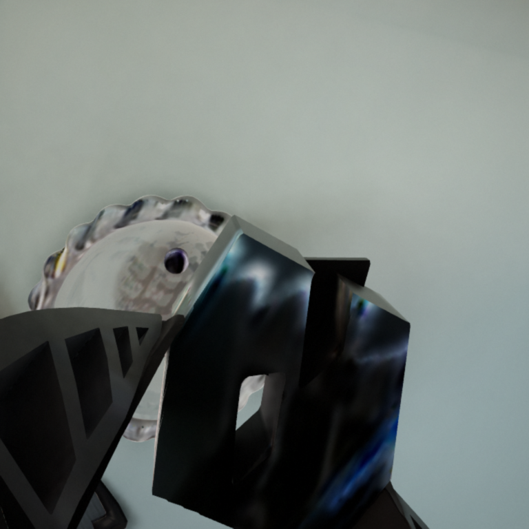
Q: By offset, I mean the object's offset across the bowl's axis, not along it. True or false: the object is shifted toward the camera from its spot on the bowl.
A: True
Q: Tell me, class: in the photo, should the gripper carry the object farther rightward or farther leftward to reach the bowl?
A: It should carry it farther leftward.
